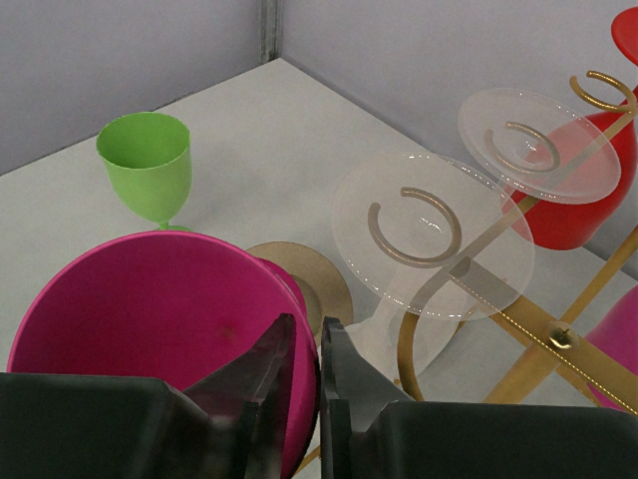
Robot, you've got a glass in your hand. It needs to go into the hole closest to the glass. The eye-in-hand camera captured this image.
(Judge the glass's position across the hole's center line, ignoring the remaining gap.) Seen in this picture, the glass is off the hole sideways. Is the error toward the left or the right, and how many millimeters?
Toward the left, 10.6 mm
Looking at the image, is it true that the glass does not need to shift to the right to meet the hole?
No
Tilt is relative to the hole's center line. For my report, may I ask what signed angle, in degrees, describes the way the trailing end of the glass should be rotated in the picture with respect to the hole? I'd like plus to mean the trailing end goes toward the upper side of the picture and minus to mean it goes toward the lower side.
+2°
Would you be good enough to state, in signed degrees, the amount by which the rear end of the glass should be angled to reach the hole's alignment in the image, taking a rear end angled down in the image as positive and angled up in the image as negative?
-2°
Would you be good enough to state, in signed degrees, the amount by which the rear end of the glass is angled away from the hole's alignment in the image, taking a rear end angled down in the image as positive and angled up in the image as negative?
+2°
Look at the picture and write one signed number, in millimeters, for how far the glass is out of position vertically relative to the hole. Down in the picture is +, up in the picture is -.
-8.7 mm
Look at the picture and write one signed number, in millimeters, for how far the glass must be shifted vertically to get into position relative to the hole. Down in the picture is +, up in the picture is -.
+8.7 mm
